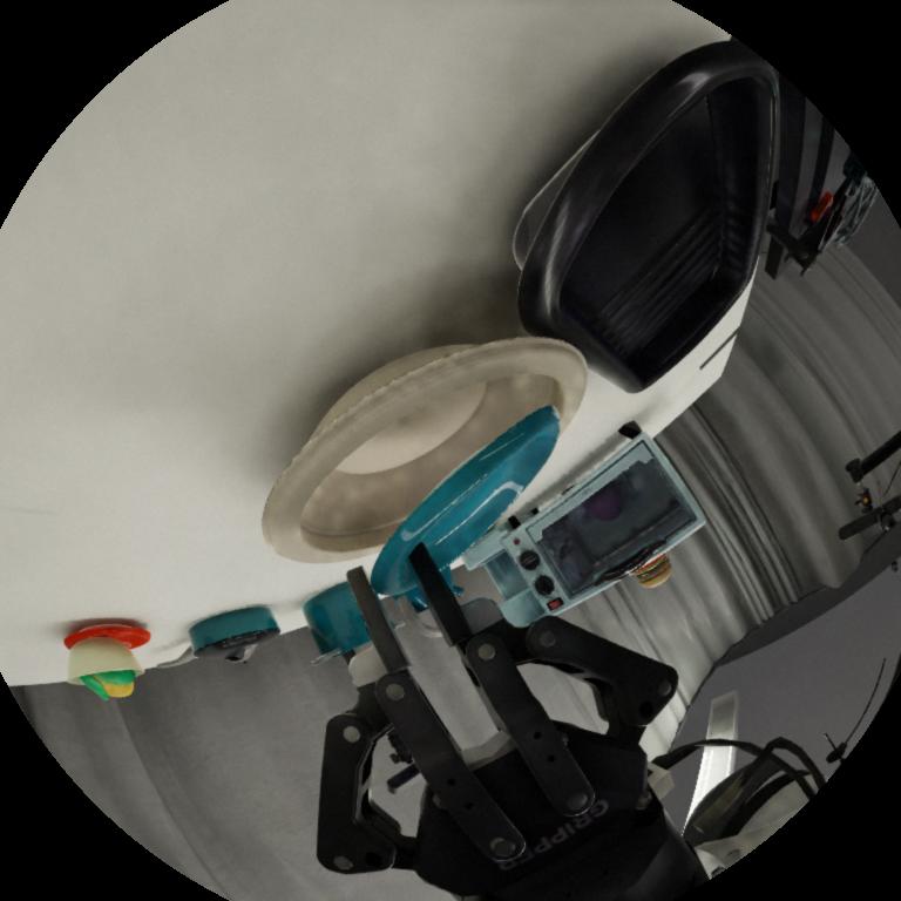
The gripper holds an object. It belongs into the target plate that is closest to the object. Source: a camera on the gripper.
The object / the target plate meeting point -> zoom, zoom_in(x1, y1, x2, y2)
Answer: zoom_in(140, 130, 660, 650)
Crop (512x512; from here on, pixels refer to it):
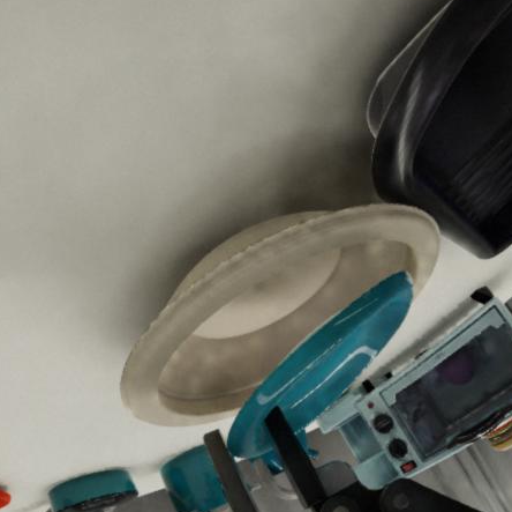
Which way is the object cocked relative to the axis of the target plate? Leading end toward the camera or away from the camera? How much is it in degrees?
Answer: away, 1°
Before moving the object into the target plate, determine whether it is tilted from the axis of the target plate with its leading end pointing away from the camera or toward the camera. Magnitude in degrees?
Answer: away, 1°
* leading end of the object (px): (314, 359)
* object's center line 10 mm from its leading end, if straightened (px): (326, 379)
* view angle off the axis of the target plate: 72°
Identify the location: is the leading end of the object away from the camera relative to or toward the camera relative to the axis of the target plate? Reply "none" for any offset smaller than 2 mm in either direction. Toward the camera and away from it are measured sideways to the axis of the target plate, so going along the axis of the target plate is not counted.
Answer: toward
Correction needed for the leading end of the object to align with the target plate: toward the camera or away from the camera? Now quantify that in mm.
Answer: away, 12.7 mm
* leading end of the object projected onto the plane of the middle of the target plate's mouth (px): (300, 336)
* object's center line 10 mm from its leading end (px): (331, 376)
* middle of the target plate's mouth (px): (303, 345)
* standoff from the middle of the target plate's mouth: 11.5 mm
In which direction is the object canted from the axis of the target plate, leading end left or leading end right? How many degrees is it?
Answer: left, 13°
